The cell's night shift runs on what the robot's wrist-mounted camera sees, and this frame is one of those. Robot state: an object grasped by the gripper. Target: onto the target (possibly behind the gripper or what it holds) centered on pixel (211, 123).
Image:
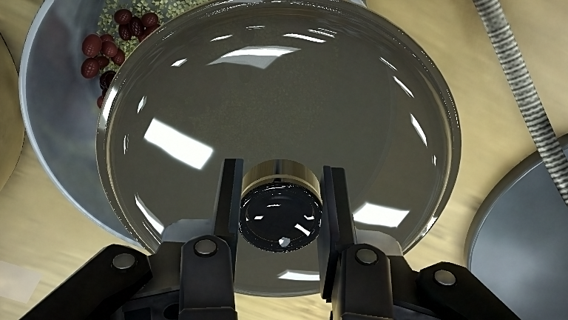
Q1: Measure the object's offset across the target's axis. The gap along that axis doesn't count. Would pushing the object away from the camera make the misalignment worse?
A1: Yes
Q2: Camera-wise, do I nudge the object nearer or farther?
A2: nearer
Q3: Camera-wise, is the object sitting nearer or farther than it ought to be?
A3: farther
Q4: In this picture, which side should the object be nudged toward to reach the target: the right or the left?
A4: It should be nudged toward the left.
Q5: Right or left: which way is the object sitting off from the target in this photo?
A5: right
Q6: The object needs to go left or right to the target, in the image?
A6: Left
